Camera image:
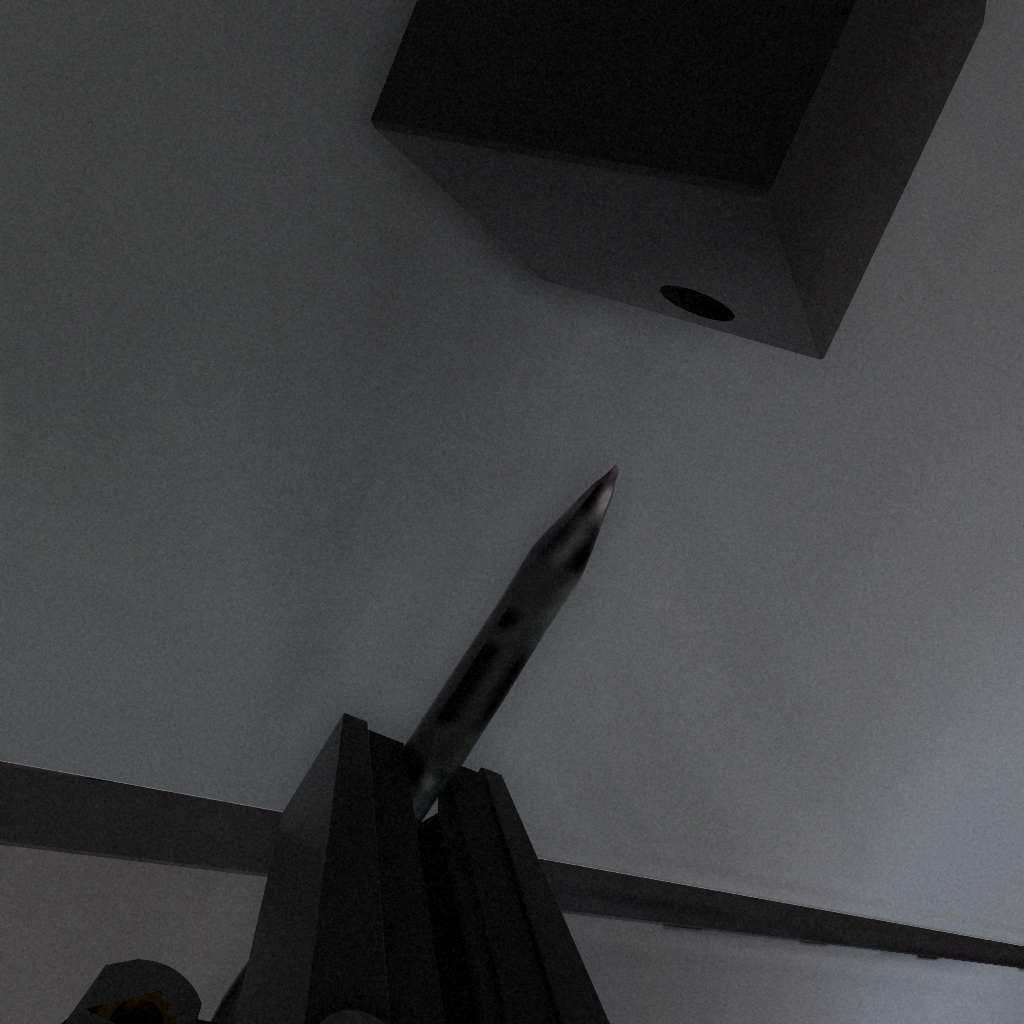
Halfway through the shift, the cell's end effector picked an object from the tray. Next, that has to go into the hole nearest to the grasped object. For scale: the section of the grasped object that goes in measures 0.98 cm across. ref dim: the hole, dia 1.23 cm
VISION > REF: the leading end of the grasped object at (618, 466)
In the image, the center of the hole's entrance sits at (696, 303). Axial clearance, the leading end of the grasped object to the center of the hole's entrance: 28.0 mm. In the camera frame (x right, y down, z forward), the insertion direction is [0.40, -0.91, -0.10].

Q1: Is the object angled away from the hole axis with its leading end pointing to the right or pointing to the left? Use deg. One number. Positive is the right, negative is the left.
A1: +9

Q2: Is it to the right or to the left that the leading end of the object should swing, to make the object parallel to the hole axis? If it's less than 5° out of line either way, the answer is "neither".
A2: left

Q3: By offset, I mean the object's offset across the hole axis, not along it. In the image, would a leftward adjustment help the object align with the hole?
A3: No

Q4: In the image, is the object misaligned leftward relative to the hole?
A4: Yes

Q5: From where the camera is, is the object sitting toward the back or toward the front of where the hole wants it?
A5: back

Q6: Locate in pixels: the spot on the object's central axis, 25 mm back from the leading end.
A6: (537, 591)

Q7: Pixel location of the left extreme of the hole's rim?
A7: (659, 288)

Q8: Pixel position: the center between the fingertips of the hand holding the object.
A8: (397, 805)

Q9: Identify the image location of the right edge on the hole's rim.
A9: (734, 318)

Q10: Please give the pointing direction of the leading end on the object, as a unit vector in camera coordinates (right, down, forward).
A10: [0.53, -0.84, -0.12]

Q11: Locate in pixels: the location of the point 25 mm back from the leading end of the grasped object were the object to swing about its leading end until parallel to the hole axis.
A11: (556, 602)

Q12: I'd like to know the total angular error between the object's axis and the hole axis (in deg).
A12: 9
